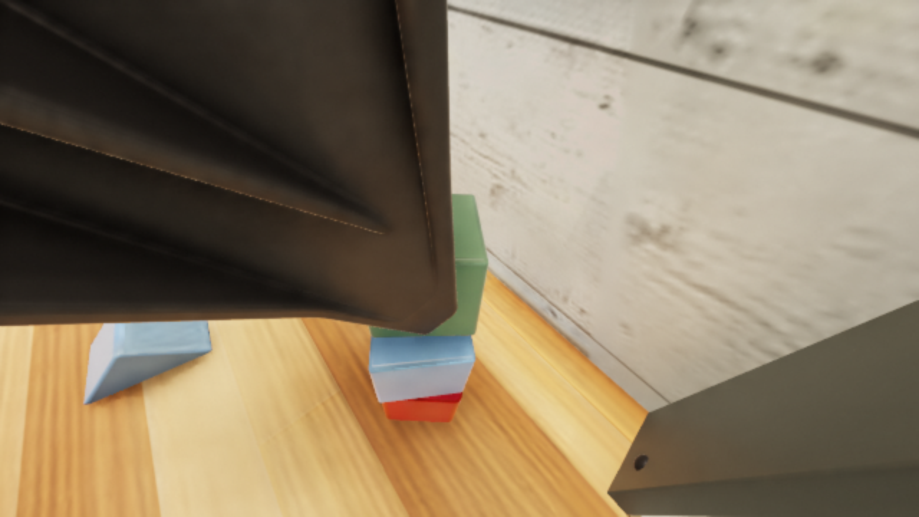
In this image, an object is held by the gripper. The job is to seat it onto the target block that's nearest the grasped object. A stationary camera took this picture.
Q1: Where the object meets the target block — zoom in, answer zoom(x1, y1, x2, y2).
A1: zoom(310, 220, 510, 420)
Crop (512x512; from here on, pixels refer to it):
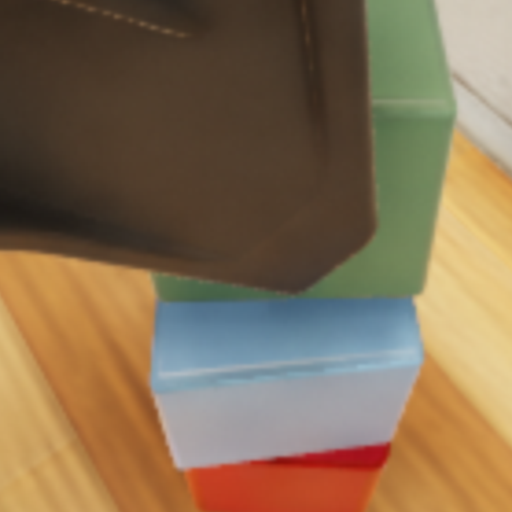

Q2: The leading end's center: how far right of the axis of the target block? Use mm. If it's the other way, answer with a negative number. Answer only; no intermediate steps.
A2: +1.1

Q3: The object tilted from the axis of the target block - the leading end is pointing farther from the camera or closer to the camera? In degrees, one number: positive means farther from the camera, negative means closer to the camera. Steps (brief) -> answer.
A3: If it were straight, the object would be seen about 35° from end-on
It's seen about 39° from end-on
Its rear end leans 39 - 35 = 4° farther from the camera, so its leading end points closer to the camera
Final answer: -4

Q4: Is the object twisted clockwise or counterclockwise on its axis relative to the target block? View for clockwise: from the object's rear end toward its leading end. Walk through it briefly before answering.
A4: Across its leading end, its midline runs from (176, 200) to (413, 197)
Matched to the target block, that would run from (175, 209) to (412, 189)
So it's rolled about 5° clockwise
Final answer: clockwise

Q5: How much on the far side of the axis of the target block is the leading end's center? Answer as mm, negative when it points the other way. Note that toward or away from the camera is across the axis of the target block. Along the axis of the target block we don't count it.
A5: +6.3

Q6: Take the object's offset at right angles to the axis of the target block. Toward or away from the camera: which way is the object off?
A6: Away from the camera

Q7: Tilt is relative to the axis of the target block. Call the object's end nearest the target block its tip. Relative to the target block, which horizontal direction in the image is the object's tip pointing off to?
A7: Right

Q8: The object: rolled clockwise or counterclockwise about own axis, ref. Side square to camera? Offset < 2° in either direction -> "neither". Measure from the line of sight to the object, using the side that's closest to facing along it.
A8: clockwise
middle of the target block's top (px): (285, 251)
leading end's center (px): (296, 198)
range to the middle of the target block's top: 8.4 cm
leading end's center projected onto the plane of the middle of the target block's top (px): (296, 207)
